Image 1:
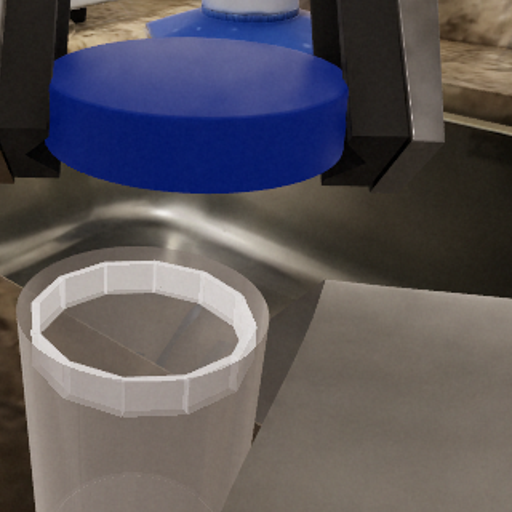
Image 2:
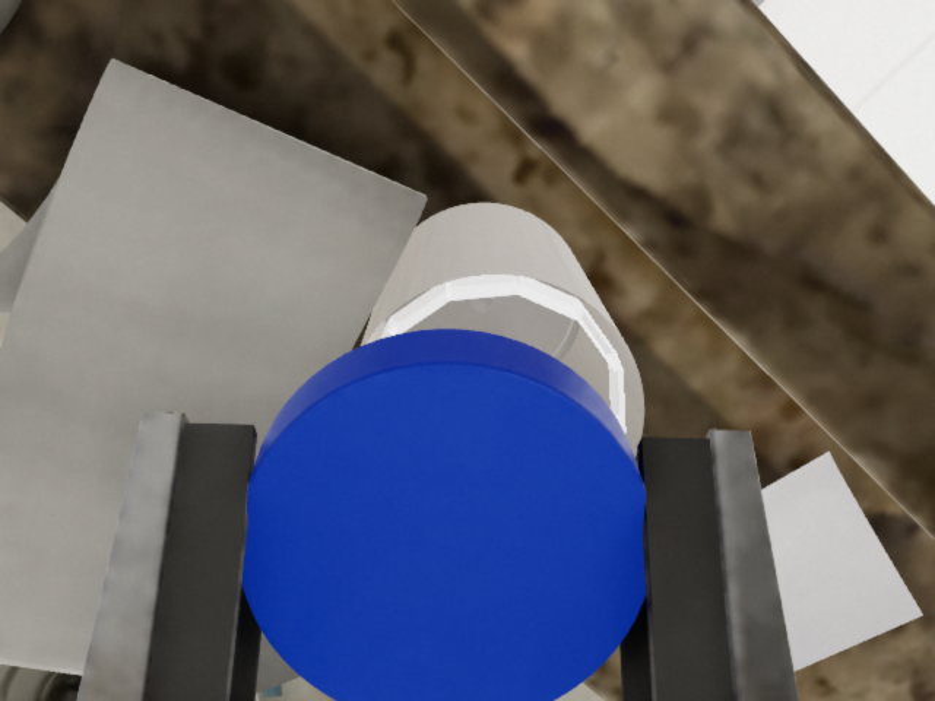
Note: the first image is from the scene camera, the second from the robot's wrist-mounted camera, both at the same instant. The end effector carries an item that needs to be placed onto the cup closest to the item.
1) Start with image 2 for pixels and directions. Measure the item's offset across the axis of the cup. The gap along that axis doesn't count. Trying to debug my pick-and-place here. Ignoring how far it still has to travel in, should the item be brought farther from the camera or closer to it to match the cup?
Farther
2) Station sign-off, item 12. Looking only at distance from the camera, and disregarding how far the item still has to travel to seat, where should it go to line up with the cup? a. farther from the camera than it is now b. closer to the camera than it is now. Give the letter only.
a
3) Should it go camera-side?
No.
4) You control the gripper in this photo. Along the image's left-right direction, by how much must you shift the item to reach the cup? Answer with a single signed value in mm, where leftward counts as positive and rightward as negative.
-6.9 mm
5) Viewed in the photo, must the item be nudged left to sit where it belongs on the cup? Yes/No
No
